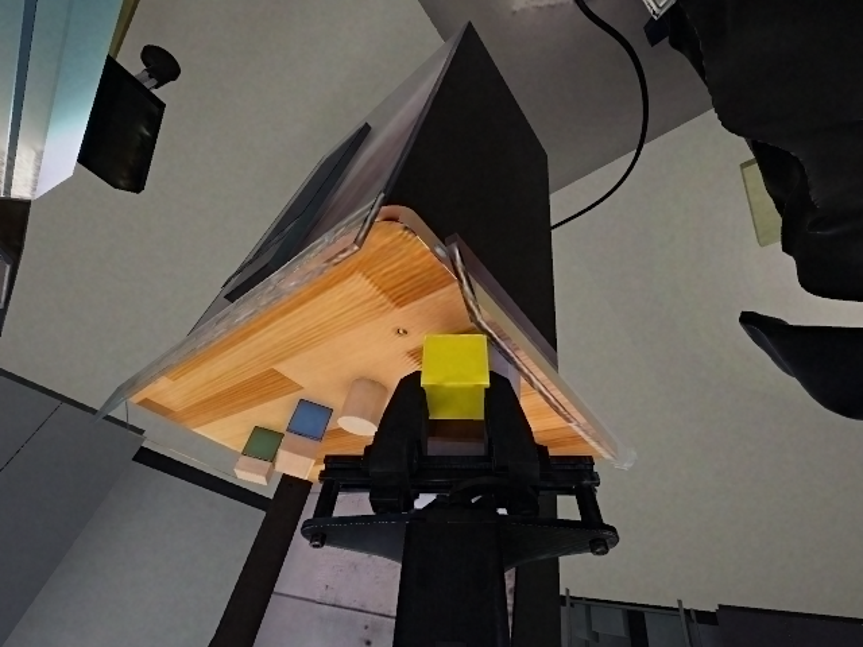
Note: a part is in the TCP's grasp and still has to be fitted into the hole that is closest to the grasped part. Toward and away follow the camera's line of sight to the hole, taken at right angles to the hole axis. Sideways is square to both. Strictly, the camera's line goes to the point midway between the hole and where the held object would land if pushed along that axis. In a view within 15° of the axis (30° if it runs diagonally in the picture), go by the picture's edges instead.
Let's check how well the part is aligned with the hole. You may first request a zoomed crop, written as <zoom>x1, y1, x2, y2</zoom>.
<zoom>390, 330, 540, 480</zoom>
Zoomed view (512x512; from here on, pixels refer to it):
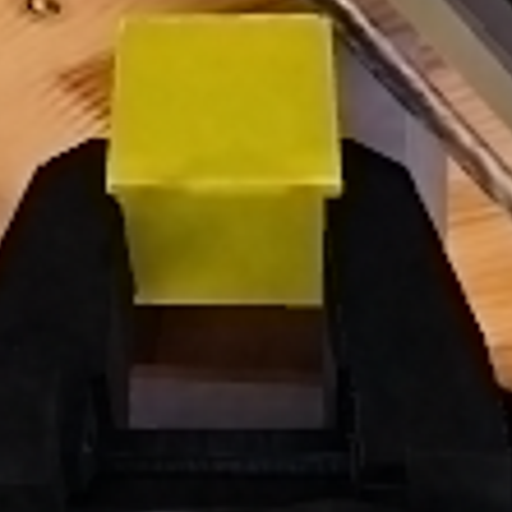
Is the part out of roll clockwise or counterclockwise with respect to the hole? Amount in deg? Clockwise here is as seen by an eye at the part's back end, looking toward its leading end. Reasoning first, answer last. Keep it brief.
Across its leading end, its midline runs from (128, 219) to (329, 218)
Matched to the hole, that would run from (130, 207) to (329, 231)
So it's rolled about 8° counterclockwise
Answer: Counterclockwise, 8°
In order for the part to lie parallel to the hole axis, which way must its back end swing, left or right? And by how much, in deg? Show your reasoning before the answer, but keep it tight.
Leading end at (228, 219)
20 mm back along its center line: (223, 133)
If it were straight, that would be at (189, 141)
The difference has a component of 33.5 px right
At about 7.42 px/mm, that's 33.5 / 7.42 = 4.5 mm
Its back end leans asin(4.5 / 20) = 13° that way, so its leading end points left
Answer: Left, 13°
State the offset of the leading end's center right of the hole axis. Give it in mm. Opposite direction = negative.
1.9
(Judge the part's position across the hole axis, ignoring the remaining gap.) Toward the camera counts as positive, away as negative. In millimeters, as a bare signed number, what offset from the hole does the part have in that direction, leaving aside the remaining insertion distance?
-3.6
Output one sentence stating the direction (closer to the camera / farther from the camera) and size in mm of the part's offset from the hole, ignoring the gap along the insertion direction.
The part is 3.6 mm farther from the camera.
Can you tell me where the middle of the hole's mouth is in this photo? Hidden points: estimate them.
(234, 260)
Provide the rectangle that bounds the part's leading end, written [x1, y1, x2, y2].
[122, 136, 335, 310]
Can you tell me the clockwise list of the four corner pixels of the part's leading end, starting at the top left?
(133, 138), (324, 136), (335, 310), (122, 310)
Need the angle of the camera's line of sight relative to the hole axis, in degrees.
34°
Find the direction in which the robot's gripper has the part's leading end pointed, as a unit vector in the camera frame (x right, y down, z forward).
[0.08, 0.71, 0.70]
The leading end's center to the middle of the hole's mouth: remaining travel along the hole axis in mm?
4.8 mm
